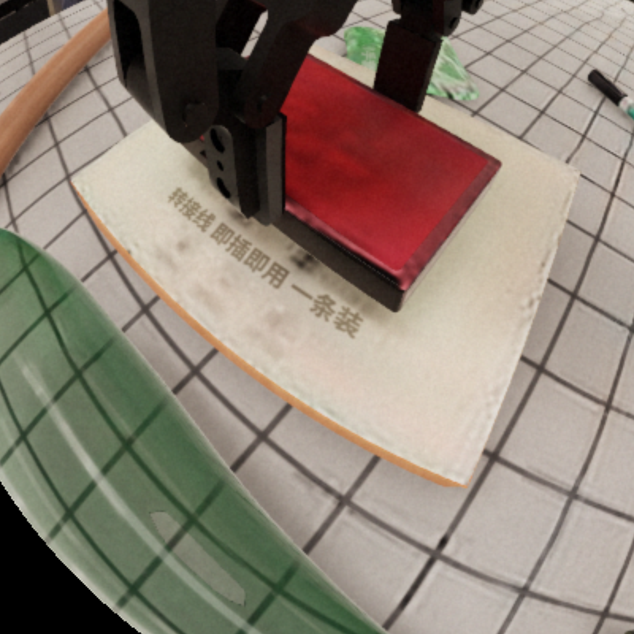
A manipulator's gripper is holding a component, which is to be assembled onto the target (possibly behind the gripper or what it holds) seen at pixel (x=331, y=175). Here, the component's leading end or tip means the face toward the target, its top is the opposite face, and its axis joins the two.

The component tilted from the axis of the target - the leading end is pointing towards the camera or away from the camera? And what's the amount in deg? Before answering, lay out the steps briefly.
Leading end at [318, 155]
10 mm back along its center line: [320, 134]
If it were straight, that would be at [318, 135]
The difference has a component of 0.8 px away from the camera
At about 1.81 px/mm, that's 0.8 / 1.81 = 0.4 mm
Its top leans asin(0.4 / 10) = 2° that way, so its leading end points towards the camera
Answer: Towards, 2 degrees
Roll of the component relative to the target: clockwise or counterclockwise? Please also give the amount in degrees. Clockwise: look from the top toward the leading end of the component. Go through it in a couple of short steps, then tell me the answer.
Across its leading end, its midline runs from [227, 90] to [452, 241]
Matched to the target, that would run from [219, 94] to [457, 233]
So it's rolled about 4° clockwise
Answer: Clockwise, 4 degrees
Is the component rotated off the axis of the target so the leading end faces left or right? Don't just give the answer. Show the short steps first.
Leading end at [318, 155]
10 mm back along its center line: [320, 134]
If it were straight, that would be at [318, 135]
The difference has a component of 1.6 px right
At about 2.67 px/mm, that's 1.6 / 2.67 = 0.6 mm
Its top leans asin(0.6 / 10) = 3° that way, so its leading end points left
Answer: Left
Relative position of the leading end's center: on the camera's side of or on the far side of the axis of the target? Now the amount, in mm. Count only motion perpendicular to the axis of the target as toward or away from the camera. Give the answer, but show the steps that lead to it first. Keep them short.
Leading end at [318, 155], target at [331, 175]
Gap along the axis ≈ 18.9 mm
Pushed straight on, it lands at [318, 188]
Its miss has a component of 12.8 px towards the camera
Scale that way ≈ 1.76 px/mm
Offset = 12.8 / 1.76 = 7.3 mm
Answer: Camera's side, 7.3 mm
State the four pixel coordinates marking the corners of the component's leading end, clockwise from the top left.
[160, 124], [284, 64], [492, 186], [395, 317]
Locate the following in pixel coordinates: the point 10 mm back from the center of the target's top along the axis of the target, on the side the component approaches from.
[331, 158]
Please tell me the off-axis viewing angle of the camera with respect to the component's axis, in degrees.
49 degrees
